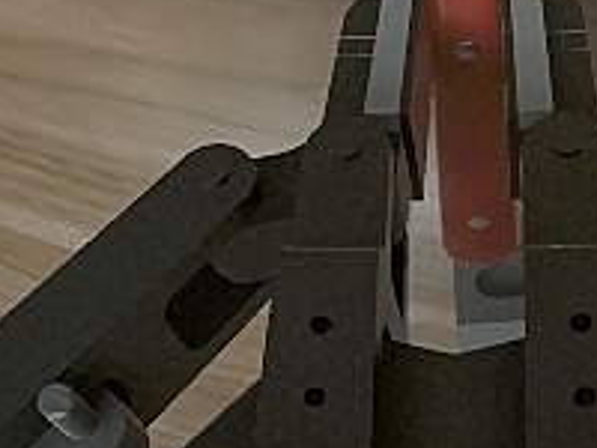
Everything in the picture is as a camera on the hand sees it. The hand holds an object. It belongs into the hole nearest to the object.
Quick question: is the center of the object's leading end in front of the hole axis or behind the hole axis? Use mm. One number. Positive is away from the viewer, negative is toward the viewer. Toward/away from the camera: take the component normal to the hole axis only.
-6.2
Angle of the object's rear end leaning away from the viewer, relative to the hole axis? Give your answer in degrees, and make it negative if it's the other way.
-5
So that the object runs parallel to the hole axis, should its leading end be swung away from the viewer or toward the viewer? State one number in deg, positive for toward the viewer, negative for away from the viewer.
+5
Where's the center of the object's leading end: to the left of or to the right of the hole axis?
left
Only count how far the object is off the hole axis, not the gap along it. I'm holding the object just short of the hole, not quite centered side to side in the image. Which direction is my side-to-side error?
Leftward.
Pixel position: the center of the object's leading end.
(481, 255)
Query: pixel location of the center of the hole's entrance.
(512, 279)
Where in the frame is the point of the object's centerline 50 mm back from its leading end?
(470, 102)
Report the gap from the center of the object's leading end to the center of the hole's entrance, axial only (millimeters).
17.6 mm
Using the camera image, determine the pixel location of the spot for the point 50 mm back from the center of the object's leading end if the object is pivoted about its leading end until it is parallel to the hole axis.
(464, 90)
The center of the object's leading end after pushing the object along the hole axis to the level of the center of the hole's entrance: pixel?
(486, 300)
